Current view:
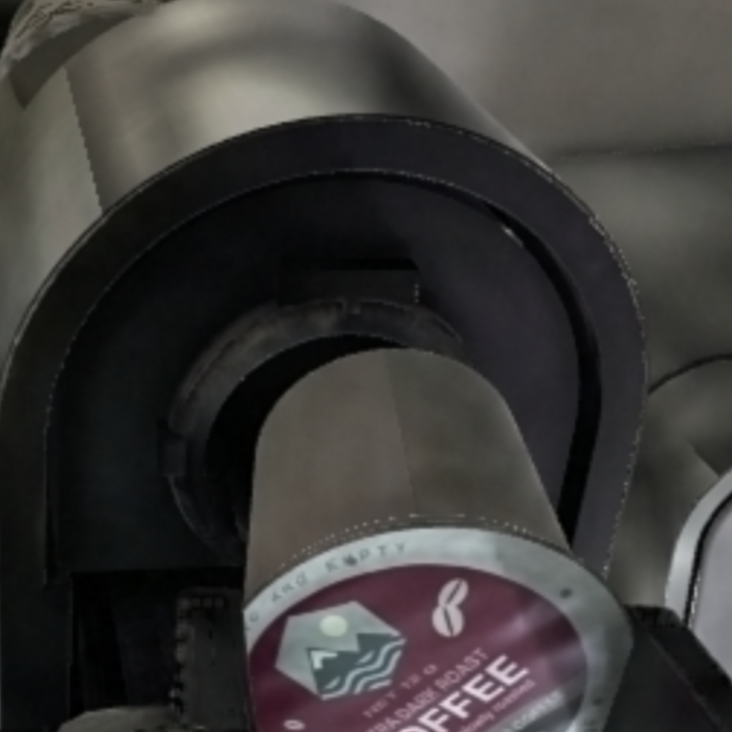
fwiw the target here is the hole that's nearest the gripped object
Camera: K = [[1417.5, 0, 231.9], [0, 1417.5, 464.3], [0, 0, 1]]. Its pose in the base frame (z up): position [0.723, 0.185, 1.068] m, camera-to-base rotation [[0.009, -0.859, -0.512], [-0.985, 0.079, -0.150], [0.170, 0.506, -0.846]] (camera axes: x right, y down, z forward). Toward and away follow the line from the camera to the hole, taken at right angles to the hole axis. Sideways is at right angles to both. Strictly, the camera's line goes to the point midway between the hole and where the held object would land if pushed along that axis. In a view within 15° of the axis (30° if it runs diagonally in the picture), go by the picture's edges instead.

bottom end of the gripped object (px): (385, 455)
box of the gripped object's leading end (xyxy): [255, 345, 516, 553]
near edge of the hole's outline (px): (282, 350)
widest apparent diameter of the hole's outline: 265 px
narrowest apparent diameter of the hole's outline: 219 px
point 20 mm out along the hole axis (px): (363, 517)
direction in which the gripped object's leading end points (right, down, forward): [-0.01, -0.62, 0.79]
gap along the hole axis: 38.4 mm
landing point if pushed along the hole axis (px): (325, 339)
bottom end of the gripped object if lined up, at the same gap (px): (393, 582)
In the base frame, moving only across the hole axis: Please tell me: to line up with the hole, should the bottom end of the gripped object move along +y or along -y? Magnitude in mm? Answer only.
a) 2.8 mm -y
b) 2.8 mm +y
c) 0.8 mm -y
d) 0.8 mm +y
a
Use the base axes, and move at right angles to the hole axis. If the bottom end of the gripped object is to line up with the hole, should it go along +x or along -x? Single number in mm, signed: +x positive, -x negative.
-22.5
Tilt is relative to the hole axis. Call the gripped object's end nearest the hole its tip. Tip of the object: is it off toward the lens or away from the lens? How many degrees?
Toward the lens, 3°
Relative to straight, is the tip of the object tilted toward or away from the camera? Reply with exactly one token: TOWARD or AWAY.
TOWARD
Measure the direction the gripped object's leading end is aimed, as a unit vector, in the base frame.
[0.13, -0.15, -0.98]
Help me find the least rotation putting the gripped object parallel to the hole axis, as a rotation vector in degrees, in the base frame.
[9, 7, 0]
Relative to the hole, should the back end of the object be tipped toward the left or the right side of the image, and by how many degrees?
Toward the right side, 11 degrees
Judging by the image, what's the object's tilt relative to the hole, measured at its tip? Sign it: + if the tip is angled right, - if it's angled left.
11°
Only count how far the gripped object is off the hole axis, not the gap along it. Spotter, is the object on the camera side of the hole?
Yes
